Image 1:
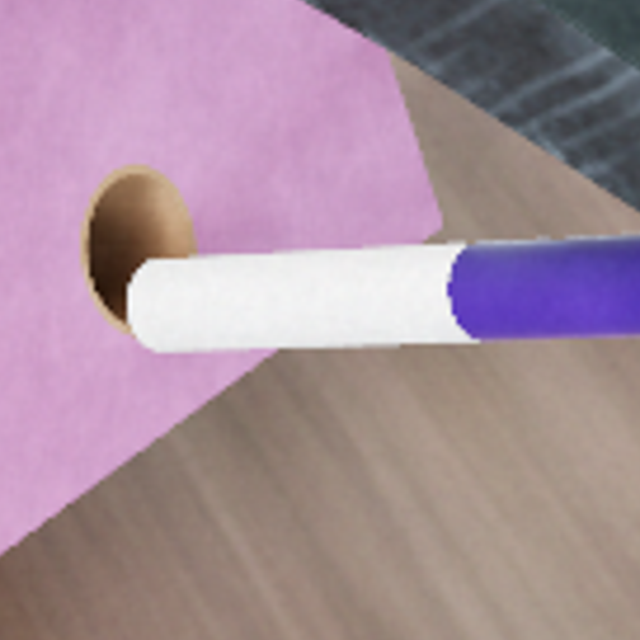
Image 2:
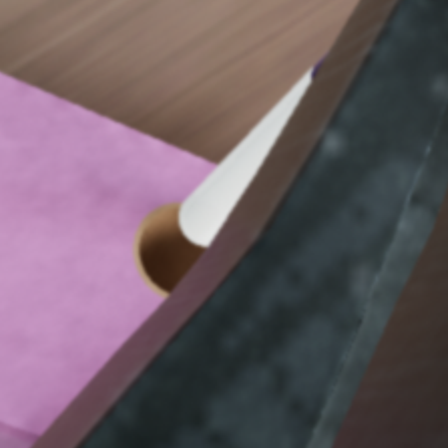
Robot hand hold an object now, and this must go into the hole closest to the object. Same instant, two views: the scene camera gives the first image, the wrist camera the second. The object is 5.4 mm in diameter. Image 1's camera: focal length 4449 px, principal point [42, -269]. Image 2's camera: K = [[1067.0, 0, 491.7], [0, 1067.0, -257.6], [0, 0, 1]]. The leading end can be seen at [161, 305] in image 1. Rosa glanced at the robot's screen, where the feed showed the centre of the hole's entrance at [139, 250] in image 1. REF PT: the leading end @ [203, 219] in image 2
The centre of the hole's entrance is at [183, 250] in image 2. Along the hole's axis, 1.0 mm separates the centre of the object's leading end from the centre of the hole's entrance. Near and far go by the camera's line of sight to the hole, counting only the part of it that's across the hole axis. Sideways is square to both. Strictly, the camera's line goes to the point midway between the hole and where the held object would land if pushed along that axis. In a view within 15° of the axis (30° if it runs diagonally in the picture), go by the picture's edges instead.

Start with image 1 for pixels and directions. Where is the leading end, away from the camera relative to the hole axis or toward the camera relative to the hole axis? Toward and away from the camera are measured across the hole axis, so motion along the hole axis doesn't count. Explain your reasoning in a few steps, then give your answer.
Image 1: leading end at [161, 305], hole at [139, 250]
Image 2: leading end at [203, 219], hole at [183, 250]
Let g be the gap along the axis, d the offset away from image 1's camera, and s the offset downward in image 1
s ≈ 3.3 mm
In image 1 it looks 1.1 mm out along the axis: 0.74 g + 0.68 d - 0.01 s = 1.1
In image 2 it looks -0.3 mm across the axis (right is positive): -1.0 d + 0.09 s = -0.3
Solving: g = 1.0 mm, d = 0.6 mm
=> Away

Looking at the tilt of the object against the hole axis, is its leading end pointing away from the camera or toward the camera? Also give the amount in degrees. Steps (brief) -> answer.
If it were straight, the object would be seen about 48° from end-on
It's seen about 42° from end-on
Its back end leans 48 - 42 = 6° toward the camera, so its leading end points away from the camera
=> Away, 6°

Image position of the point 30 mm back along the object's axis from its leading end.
[535, 289]

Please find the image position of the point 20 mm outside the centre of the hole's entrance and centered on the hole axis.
[400, 235]

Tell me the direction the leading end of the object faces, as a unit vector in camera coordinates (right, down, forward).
[-0.65, 0.12, 0.75]

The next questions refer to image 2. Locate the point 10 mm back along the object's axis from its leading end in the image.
[251, 171]

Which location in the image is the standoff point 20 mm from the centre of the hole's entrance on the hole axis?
[270, 136]

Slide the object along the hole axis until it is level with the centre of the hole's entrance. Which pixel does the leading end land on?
[199, 224]

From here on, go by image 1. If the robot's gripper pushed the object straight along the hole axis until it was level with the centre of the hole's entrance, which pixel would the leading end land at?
[149, 306]
